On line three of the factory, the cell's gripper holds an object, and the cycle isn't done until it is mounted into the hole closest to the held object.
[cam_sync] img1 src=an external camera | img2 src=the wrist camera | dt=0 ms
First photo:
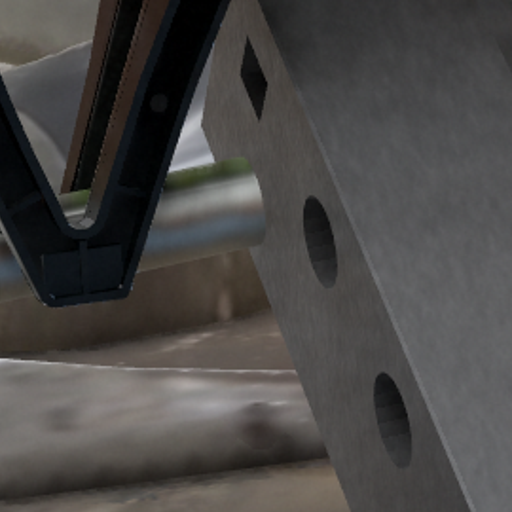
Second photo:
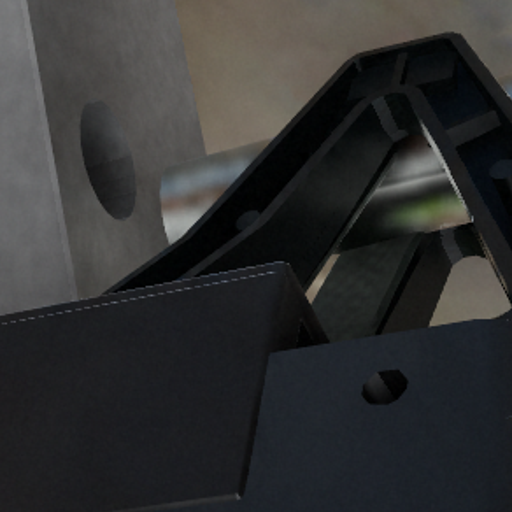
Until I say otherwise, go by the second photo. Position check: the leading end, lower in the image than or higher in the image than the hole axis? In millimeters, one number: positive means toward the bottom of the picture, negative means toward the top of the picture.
+10
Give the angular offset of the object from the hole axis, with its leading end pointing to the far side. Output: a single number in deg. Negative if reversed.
-0.7
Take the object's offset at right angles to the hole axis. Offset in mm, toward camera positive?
2 mm
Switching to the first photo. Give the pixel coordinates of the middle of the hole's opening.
(320, 242)
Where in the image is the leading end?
(250, 201)
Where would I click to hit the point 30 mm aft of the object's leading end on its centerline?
(62, 241)
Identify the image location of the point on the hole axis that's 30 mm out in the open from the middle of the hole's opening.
(132, 281)
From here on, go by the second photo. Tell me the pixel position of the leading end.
(186, 225)
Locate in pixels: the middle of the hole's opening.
(108, 159)
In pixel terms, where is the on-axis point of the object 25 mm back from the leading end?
(394, 172)
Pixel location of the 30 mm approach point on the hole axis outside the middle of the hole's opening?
(347, 94)
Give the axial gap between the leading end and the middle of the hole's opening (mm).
8 mm
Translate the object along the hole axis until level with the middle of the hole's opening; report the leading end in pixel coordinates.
(122, 241)
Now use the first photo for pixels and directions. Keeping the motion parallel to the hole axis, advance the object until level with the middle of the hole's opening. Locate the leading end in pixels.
(299, 191)
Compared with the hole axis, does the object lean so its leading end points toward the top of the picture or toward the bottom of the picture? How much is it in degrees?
up, 0.7 degrees
